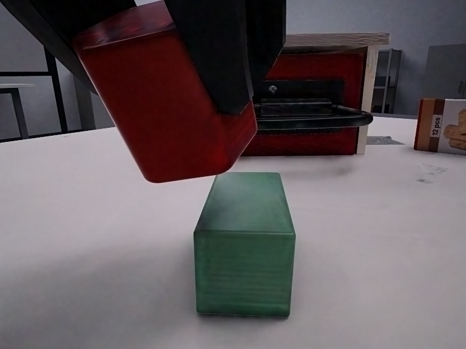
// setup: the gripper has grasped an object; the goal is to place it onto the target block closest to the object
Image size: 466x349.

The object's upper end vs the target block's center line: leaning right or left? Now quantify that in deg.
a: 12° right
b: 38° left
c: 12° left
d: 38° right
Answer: c
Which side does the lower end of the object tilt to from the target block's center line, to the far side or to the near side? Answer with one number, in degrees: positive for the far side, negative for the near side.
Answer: 23
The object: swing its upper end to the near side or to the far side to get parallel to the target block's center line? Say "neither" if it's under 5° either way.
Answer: Far side
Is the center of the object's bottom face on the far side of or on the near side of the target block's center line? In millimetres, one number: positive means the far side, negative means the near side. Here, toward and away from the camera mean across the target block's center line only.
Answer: -5.3
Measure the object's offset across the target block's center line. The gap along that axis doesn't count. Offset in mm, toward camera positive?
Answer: 5.3 mm
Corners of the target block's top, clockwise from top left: [216, 171], [280, 171], [297, 233], [192, 231]
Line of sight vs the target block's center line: 68°
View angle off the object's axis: 58°
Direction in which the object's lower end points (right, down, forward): [0.21, 0.74, 0.64]
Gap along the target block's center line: 21.0 mm
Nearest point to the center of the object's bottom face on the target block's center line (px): [246, 140]
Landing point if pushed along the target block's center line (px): [197, 201]
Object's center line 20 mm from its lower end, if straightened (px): [191, 83]
